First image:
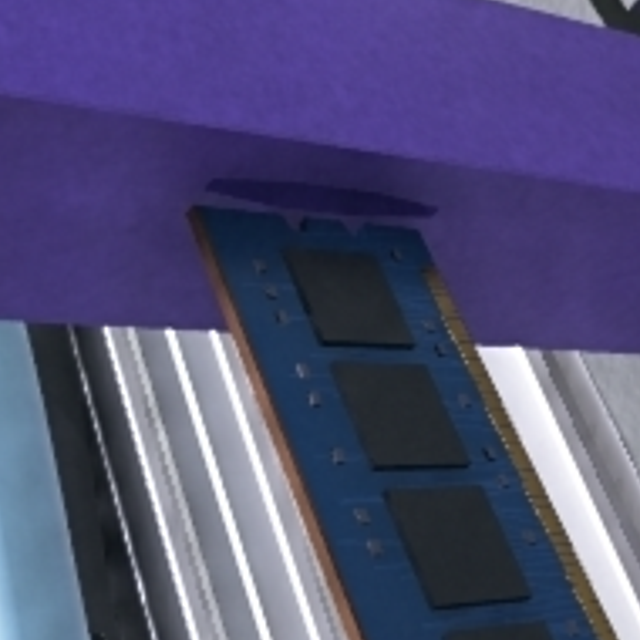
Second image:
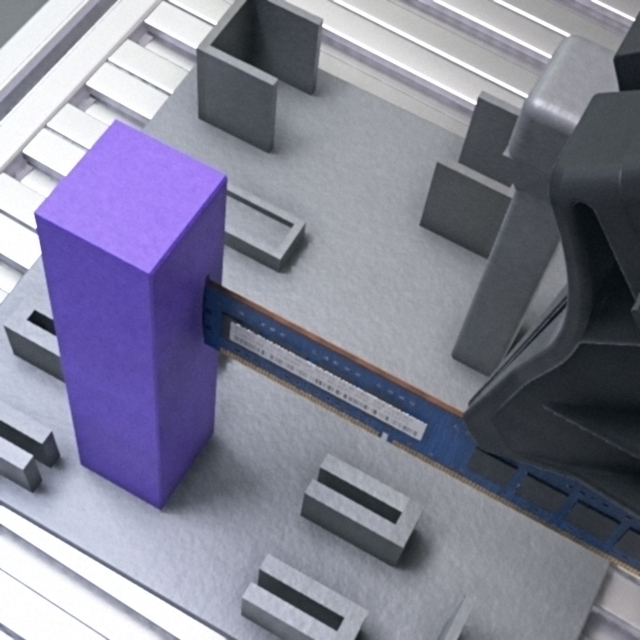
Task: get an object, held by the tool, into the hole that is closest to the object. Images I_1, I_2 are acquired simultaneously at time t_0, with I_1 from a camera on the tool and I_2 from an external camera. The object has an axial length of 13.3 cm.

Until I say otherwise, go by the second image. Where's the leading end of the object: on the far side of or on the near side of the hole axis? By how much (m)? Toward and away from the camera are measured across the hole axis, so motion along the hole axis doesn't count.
0.0026 m to the near side

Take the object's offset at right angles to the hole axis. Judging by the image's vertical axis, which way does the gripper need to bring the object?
Up

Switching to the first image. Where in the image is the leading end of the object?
[308, 221]

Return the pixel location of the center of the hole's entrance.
[328, 200]

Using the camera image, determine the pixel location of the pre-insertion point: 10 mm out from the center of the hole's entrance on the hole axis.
[362, 277]

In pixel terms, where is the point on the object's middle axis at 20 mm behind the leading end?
[380, 384]

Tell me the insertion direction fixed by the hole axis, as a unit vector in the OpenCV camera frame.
[-0.35, -0.73, 0.59]

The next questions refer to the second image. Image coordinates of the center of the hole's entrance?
[206, 307]

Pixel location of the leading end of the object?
[206, 312]

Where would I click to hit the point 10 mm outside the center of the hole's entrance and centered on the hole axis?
[239, 325]

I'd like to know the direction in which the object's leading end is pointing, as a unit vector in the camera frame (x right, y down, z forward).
[-0.87, -0.46, 0.16]

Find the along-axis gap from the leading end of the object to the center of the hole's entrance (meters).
0.0014

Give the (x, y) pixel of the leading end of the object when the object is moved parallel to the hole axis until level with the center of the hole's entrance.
[201, 310]

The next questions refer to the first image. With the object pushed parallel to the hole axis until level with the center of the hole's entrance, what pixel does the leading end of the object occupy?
[304, 211]
